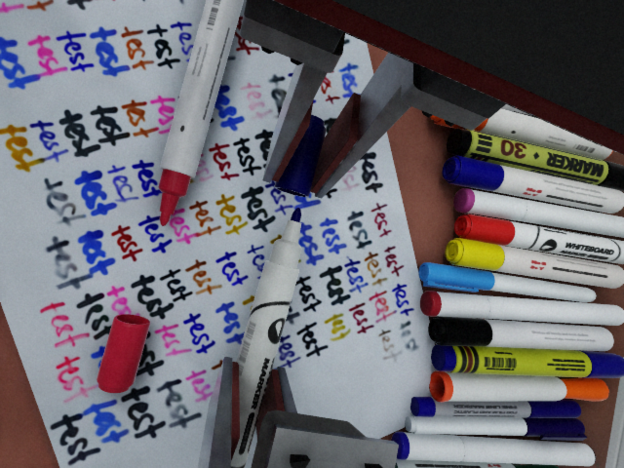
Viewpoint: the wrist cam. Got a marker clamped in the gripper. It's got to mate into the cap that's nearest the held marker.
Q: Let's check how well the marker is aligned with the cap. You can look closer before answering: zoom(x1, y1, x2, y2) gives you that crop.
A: zoom(240, 180, 360, 300)
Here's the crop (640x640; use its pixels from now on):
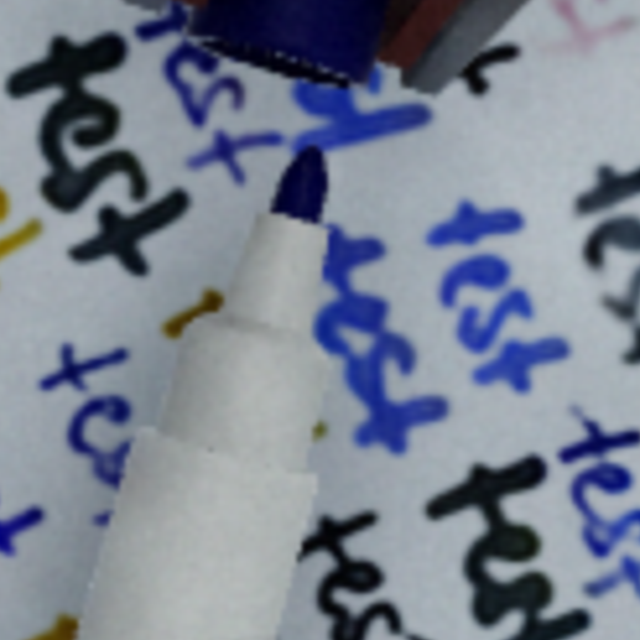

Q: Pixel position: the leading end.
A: (315, 143)

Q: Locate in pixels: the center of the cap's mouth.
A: (275, 64)

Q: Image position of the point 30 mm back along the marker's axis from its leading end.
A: (218, 488)

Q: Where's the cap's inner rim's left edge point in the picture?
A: (197, 42)

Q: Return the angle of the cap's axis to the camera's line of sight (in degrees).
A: 84 deg

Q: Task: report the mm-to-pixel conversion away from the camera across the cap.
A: 1.3

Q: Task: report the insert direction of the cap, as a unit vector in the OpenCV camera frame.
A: [0.26, -0.97, 0.02]

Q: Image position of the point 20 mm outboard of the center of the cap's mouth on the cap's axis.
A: (213, 290)

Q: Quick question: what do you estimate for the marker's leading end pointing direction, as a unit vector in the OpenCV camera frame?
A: [0.27, -0.96, 0.05]

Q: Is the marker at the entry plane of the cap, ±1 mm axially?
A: No

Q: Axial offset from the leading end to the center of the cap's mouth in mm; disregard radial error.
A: 5.8 mm

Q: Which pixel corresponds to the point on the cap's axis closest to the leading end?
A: (257, 129)

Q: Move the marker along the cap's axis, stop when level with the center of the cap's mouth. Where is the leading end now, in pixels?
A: (333, 77)

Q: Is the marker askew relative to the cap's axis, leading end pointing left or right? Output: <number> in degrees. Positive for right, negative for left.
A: +1

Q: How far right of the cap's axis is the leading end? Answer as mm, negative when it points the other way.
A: +5.1

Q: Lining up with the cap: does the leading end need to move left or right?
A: Left

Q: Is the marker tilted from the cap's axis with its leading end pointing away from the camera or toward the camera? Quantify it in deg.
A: Away, 2 deg

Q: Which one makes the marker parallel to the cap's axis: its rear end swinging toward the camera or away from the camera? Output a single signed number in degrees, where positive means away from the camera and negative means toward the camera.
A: +2

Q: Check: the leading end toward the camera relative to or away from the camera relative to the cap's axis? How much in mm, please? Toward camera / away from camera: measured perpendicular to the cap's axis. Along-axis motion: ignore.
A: Can't tell exactly from this view: probably between 10.0 mm toward and 6.0 mm away. I'd look again from closer, or from another side.

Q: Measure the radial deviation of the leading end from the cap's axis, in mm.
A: 5.4 mm
